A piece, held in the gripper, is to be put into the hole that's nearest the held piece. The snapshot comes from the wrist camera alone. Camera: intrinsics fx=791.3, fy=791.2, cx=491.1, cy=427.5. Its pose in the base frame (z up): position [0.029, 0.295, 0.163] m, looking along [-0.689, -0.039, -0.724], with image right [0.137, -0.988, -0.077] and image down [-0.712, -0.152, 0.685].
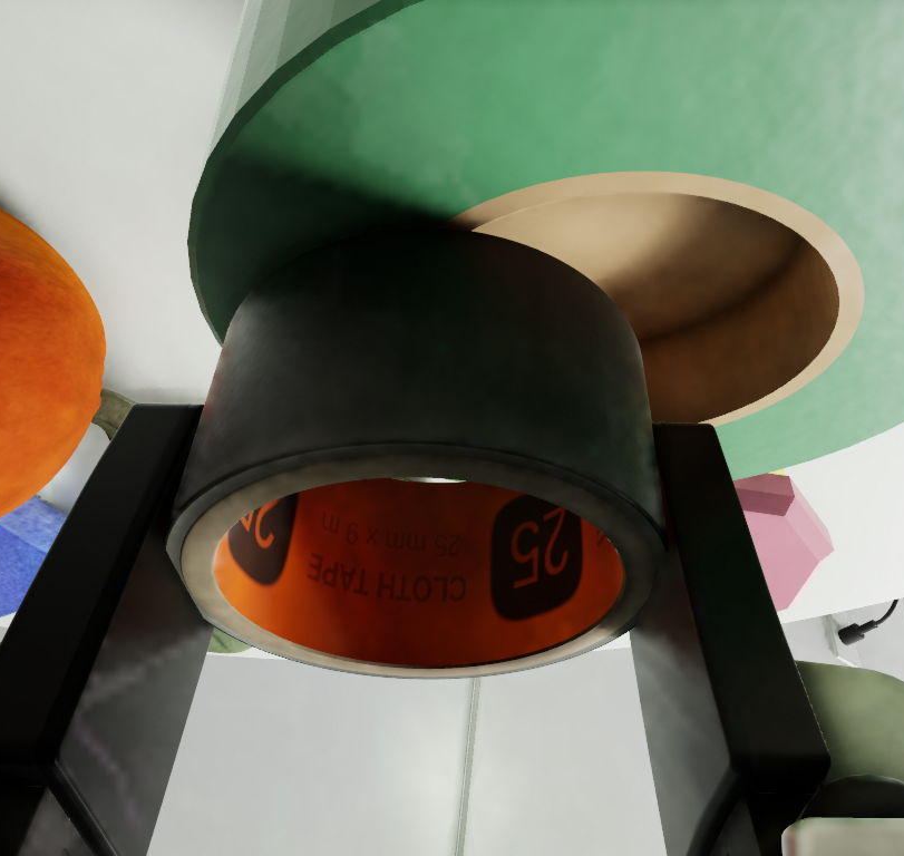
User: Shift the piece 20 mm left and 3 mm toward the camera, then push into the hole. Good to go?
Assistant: No. That move goes the wrong way. Swing the piece's back end 11° away from the camera, pivoting on its leading end. Shift the piece 20 mm right and 3 mm toward the camera. Then push it straight in.
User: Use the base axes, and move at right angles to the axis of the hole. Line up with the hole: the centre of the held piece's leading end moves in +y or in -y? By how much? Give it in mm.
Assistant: -y, 19 mm
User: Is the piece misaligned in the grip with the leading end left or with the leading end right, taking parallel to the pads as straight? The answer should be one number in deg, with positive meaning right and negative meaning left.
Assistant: 0
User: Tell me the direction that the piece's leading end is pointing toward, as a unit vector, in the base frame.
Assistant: [0.13, 0.10, -0.99]
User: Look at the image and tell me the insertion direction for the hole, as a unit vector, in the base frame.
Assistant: [0.32, 0.09, -0.94]
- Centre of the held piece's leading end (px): [435, 389]
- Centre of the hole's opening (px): [610, 342]
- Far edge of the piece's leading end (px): [450, 502]
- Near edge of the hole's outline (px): [639, 186]
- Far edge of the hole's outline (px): [592, 437]
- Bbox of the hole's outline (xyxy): [397, 191, 839, 436]
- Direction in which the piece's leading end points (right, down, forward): [0.00, -0.78, 0.62]
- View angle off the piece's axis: 49°
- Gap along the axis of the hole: 4 mm
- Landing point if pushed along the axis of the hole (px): [437, 357]
